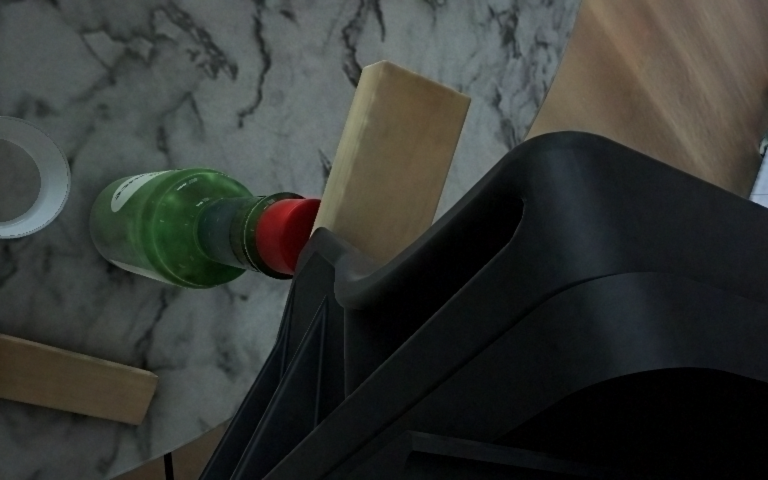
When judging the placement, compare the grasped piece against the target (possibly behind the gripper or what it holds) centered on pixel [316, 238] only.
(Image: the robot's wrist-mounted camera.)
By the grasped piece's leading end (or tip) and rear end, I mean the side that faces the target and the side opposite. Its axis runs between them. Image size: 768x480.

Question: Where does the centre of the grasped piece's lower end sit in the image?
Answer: [362, 221]
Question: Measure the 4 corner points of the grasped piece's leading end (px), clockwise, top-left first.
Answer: [362, 66], [445, 101], [362, 366], [274, 347]
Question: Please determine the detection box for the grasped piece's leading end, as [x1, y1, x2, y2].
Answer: [274, 66, 445, 366]
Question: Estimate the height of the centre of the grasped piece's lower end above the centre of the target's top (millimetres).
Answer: 20
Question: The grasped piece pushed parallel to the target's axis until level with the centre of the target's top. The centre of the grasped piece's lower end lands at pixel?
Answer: [323, 219]
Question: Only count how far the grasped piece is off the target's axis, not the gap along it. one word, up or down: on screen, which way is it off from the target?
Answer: up
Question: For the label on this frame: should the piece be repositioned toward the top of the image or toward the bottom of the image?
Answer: Bottom
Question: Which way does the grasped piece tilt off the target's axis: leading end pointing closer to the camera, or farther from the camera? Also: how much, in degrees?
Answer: 15° farther
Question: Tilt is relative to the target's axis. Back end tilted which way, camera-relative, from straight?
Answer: Toward the camera.
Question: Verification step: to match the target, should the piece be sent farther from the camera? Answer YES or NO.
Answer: NO
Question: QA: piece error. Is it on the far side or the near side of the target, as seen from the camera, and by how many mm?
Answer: Far side, 2 mm
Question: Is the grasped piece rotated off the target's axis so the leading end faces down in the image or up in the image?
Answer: Up
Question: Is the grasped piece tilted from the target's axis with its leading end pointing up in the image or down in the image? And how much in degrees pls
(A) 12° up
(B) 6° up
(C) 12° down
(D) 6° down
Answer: B
